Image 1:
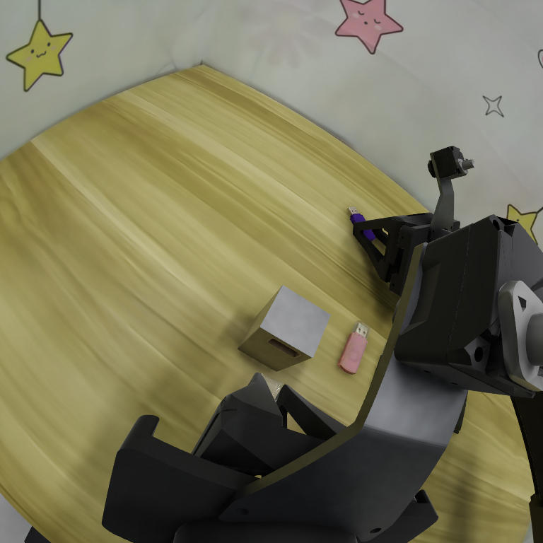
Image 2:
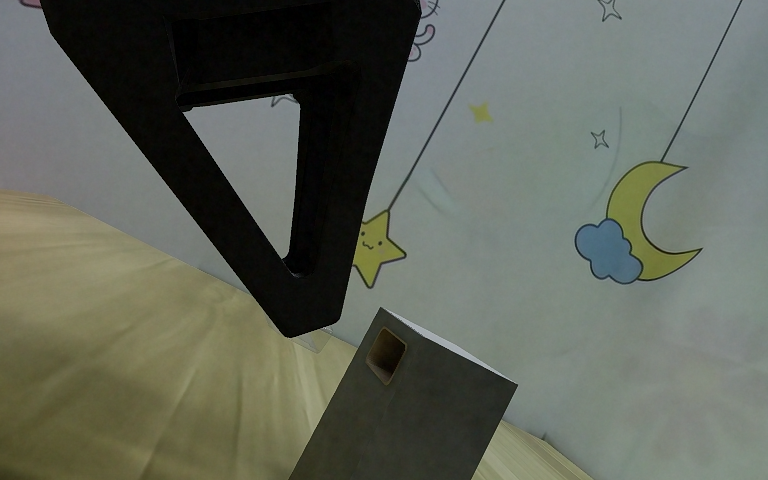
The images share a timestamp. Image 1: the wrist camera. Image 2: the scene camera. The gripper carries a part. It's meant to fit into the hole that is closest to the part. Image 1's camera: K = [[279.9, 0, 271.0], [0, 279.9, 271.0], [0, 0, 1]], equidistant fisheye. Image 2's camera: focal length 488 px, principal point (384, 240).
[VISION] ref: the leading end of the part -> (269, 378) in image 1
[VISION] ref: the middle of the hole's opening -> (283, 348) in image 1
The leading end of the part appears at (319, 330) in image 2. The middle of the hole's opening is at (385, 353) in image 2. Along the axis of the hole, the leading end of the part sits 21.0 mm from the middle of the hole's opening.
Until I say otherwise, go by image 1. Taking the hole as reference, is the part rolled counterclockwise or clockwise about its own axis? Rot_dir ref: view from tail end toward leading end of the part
clockwise
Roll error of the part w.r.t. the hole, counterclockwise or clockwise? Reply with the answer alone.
clockwise
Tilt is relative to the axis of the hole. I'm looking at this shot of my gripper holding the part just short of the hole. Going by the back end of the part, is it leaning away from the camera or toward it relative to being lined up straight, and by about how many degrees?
Toward the camera, 2°
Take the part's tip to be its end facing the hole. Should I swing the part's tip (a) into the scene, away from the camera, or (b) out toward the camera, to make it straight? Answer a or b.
b
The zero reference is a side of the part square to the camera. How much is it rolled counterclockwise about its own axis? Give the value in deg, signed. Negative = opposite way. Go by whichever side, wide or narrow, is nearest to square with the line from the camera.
-23
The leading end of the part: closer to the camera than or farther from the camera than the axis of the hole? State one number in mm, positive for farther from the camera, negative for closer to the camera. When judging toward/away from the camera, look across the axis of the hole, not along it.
2.0
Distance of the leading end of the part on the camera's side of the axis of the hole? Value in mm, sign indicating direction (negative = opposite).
-2.0
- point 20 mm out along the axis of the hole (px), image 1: (269, 376)
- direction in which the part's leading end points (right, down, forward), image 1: [0.31, -0.75, 0.58]
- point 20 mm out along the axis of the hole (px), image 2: (325, 324)
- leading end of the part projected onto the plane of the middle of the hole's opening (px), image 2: (383, 360)
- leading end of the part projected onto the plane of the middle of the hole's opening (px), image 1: (284, 349)
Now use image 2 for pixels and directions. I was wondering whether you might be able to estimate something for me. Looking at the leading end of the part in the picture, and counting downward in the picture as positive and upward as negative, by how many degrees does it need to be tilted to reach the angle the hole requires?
-2°
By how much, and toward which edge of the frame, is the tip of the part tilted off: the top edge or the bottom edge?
2° toward the bottom edge
